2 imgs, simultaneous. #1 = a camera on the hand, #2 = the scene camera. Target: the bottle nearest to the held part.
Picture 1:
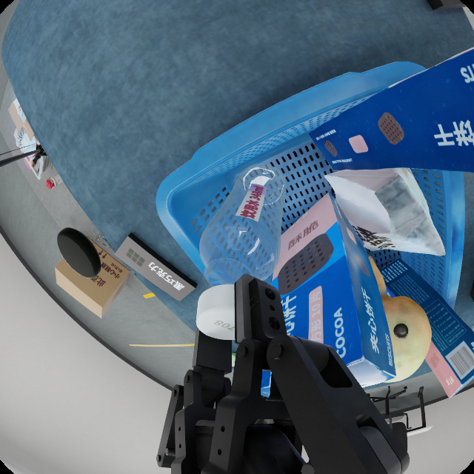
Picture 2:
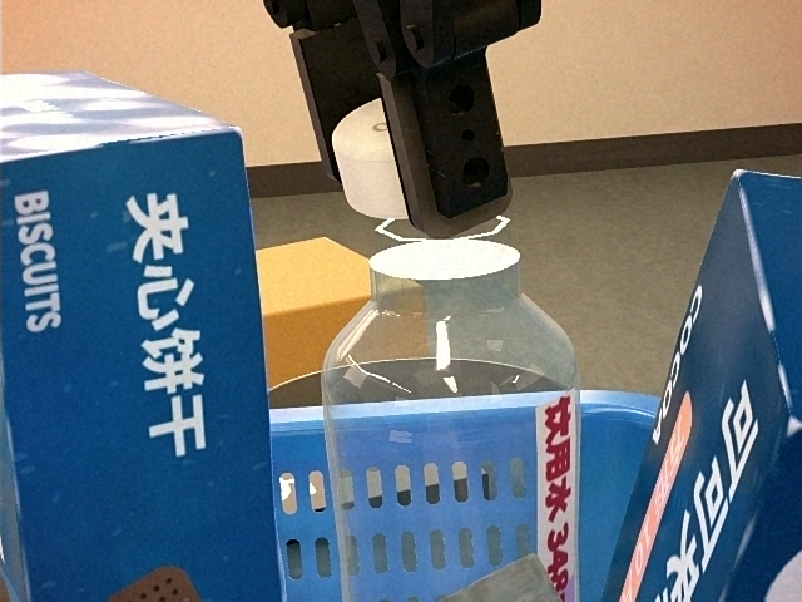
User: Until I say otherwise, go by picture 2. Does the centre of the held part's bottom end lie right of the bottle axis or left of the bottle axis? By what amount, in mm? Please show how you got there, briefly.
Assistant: Leading end at (426, 184), bottle at (442, 224)
Gap along the axis ≈ 10.2 mm
Pushed straight on, it lands at (429, 229)
Its miss has a component of 13.7 px left
Scale that way ≈ 4.47 px/mm
Offset = 13.7 / 4.47 = 3.1 mm
Answer: 3.1 mm left
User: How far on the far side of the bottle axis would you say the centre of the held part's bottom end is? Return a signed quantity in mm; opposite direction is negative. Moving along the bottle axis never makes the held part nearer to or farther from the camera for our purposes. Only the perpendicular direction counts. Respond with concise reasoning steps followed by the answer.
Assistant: Picture 2: leading end at (426, 184), bottle at (442, 224)
Picture 1: leading end at (229, 302), bottle at (226, 287)
Let g be the gap along the axis, d the offset away from picture 2's camera, and s the offset to the right in picture 2
s ≈ -3.1 mm
In picture 2 it looks 9.1 mm out along the axis: 0.97 g + 0.24 d = 9.1
In picture 1 it looks 4.8 mm across the axis (right is positive): -0.73 d - 0.68 s = 4.8
Solving: g = 10.3 mm, d = -3.7 mm
Answer: -3.7
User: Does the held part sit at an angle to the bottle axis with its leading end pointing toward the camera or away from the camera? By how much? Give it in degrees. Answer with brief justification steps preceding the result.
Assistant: If it were straight, the held part would be seen about 78° from end-on
It's seen about 67° from end-on
Its back end leans 78 - 67 = 11° toward the camera, so its leading end points away from the camera
Answer: 11° away
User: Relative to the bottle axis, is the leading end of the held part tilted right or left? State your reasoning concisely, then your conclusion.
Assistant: Leading end at (426, 184)
10 mm back along its center line: (417, 143)
If it were straight, that would be at (424, 139)
The difference has a component of 7.4 px left
At about 4.56 px/mm, that's 7.4 / 4.56 = 1.6 mm
Its back end leans asin(1.6 / 10) = 9° that way, so its leading end points right
Answer: Right
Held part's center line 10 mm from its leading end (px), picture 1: (229, 316)
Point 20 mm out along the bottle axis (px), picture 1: (216, 312)
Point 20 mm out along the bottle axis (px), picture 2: (438, 136)
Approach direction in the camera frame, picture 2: [0.06, 0.96, 0.28]
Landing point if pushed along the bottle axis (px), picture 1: (233, 289)
